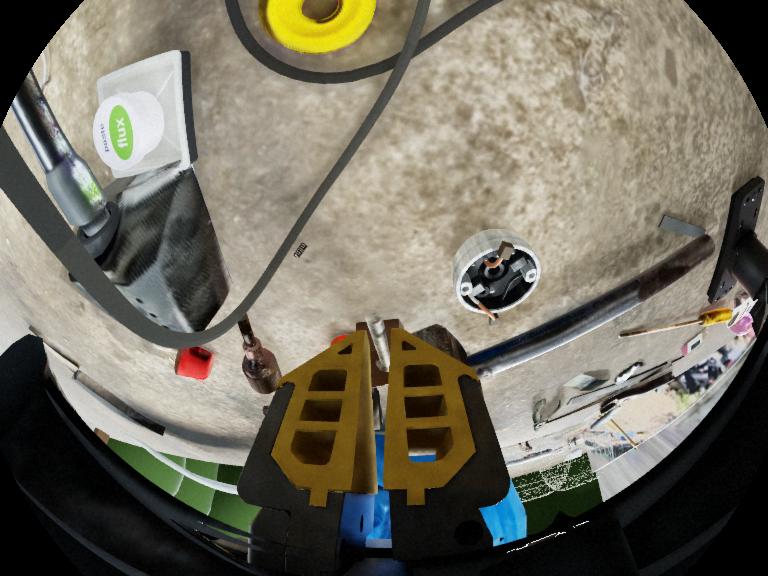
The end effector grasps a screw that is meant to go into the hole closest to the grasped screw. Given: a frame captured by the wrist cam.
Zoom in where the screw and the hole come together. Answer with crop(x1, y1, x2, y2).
crop(350, 320, 450, 420)
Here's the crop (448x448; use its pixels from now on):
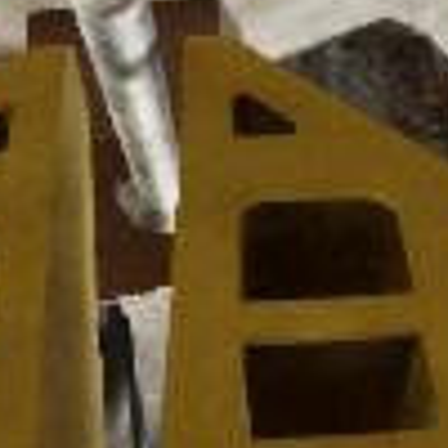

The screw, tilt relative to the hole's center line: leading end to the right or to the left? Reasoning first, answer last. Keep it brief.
Leading end at [166, 202]
50 mm back along its center line: [125, 55]
If it were straight, that would be at [163, 179]
The difference has a component of 38.5 px to the left
At about 13.08 px/mm, that's 38.5 / 13.08 = 2.9 mm
Its rear end leans asin(2.9 / 50) = 3° that way, so its leading end points to the right
Answer: Right

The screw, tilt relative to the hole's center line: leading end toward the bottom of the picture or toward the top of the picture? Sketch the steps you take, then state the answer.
Leading end at [166, 202]
50 mm back along its center line: [125, 55]
If it were straight, that would be at [163, 179]
The difference has a component of 125.9 px toward the top of the picture
At about 12.93 px/mm, that's 125.9 / 12.93 = 9.7 mm
Its rear end leans asin(9.7 / 50) = 11° that way, so its leading end points toward the bottom of the picture
Answer: Down

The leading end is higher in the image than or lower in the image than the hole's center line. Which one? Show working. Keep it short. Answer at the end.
Leading end at [166, 202], hole at [162, 194]
Gap along the axis ≈ 29.6 mm
Pushed straight in, it lands at [167, 209]
Its miss has a component of 14.5 px toward the bottom of the picture
Scale that way ≈ 7.23 px/mm
Offset = 14.5 / 7.23 = 2.0 mm
Answer: Lower

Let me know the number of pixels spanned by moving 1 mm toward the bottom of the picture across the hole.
7.2

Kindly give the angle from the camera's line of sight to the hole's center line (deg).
2

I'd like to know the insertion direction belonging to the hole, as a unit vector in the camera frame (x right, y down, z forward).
[0.01, 0.30, 0.95]

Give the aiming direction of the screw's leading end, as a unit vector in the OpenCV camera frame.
[0.07, 0.48, 0.88]
